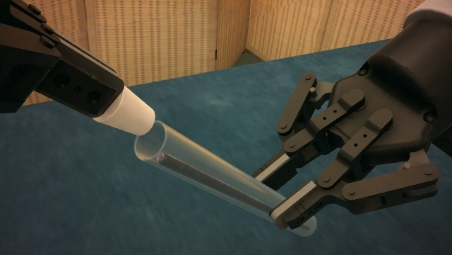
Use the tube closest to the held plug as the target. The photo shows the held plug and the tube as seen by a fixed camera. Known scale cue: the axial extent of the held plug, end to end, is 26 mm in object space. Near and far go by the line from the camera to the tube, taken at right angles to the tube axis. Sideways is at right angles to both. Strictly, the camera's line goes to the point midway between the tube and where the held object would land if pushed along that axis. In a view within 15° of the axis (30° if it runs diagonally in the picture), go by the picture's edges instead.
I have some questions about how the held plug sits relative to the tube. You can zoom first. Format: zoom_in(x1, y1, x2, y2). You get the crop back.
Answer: zoom_in(100, 90, 200, 190)
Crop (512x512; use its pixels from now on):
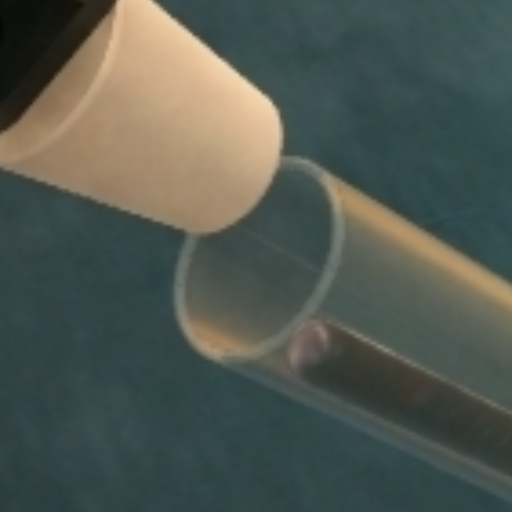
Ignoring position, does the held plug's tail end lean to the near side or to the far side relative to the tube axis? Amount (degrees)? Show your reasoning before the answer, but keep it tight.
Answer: Leading end at (226, 163)
20 mm back along its center line: (77, 79)
If it were straight, that would be at (78, 76)
The difference has a component of 0.9 px to the near side
At about 6.63 px/mm, that's 0.9 / 6.63 = 0.1 mm
Its tail end leans asin(0.1 / 20) = 0° that way
So: 0°
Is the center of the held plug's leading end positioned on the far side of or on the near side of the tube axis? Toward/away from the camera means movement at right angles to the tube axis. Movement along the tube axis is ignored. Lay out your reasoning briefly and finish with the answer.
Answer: Leading end at (226, 163), tube at (254, 256)
Gap along the axis ≈ 1.7 mm
Pushed straight in, it lands at (237, 170)
Its miss has a component of 58.0 px to the far side
Scale that way ≈ 6.86 px/mm
Offset = 58.0 / 6.86 = 8.5 mm
So: far side
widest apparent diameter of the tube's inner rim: 197 px
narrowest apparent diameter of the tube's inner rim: 131 px
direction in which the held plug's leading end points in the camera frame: [0.53, 0.37, 0.76]
